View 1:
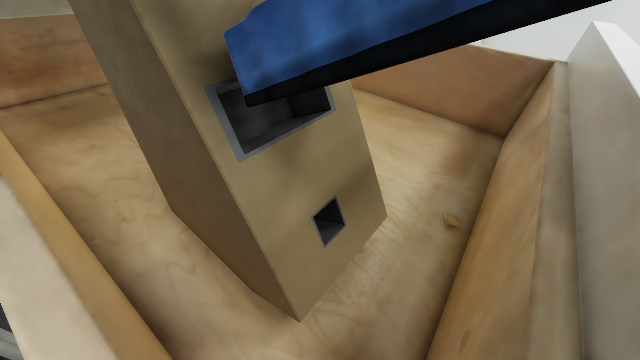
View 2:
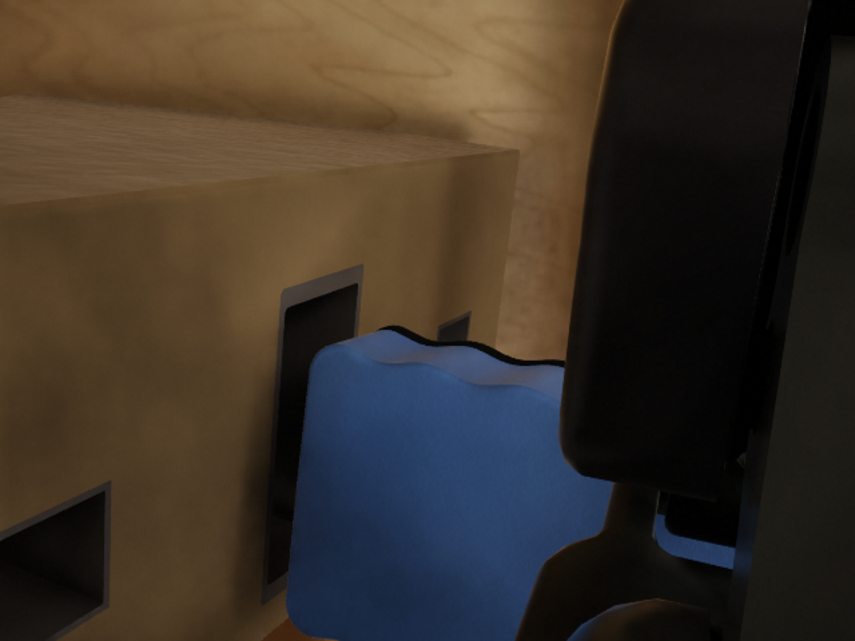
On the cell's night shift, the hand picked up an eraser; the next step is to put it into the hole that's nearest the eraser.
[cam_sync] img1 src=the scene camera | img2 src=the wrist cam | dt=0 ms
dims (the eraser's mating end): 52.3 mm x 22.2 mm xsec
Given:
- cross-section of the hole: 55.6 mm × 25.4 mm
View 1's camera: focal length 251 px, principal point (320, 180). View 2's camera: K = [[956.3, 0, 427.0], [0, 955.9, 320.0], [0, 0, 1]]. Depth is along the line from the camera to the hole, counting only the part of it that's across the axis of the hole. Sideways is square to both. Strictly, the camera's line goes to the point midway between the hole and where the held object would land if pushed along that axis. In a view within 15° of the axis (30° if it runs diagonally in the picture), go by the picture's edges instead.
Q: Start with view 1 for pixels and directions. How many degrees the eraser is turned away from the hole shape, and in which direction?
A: 5° clockwise
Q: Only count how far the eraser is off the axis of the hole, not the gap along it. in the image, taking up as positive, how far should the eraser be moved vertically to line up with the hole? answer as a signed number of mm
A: -12.1 mm
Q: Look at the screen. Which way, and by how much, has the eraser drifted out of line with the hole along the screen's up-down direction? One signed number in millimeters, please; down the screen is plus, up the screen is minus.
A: -12.1 mm
